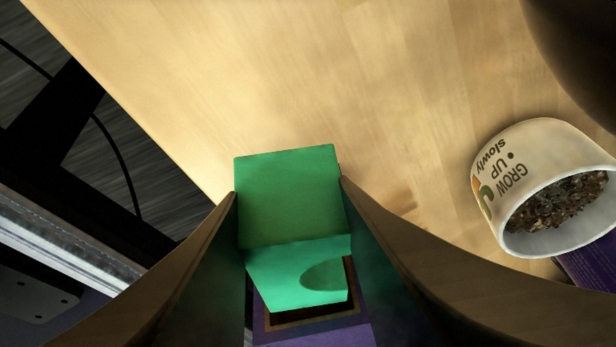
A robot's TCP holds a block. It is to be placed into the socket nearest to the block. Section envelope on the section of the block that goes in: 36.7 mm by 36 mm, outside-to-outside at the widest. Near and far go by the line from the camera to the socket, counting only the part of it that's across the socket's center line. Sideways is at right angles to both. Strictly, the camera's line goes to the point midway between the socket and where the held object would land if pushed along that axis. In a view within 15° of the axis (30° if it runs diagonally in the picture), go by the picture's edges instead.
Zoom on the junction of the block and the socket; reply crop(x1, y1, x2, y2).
crop(180, 37, 490, 347)
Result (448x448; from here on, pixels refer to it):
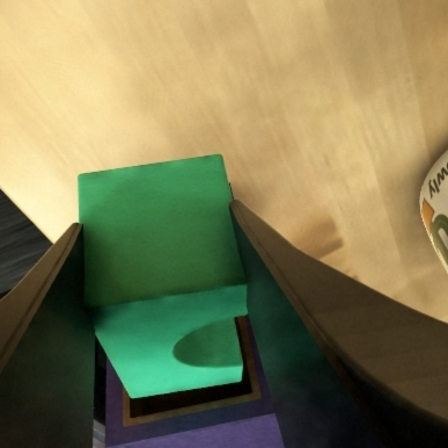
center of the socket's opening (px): (185, 351)
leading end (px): (179, 337)
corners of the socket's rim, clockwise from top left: (128, 316), (232, 293), (252, 393), (129, 418)
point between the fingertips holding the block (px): (153, 222)
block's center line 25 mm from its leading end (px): (174, 308)
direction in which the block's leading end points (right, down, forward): [0.06, 0.56, 0.82]
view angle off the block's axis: 20°
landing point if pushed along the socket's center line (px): (185, 351)
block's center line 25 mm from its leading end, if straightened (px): (159, 293)

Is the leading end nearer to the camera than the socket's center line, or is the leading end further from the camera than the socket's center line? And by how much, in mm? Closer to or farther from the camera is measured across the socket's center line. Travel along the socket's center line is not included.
0 mm

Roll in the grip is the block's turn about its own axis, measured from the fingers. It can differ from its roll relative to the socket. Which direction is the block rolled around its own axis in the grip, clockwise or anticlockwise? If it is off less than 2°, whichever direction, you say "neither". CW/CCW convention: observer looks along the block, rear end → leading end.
neither

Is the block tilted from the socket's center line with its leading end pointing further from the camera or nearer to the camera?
further

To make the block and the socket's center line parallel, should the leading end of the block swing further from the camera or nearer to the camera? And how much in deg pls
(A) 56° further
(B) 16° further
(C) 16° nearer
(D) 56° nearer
C

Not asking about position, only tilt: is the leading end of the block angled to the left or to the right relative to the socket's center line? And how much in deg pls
5° left

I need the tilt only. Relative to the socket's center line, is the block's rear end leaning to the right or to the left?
right

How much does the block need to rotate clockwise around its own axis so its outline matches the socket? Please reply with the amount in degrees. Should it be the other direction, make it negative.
+1
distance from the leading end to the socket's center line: 0 mm
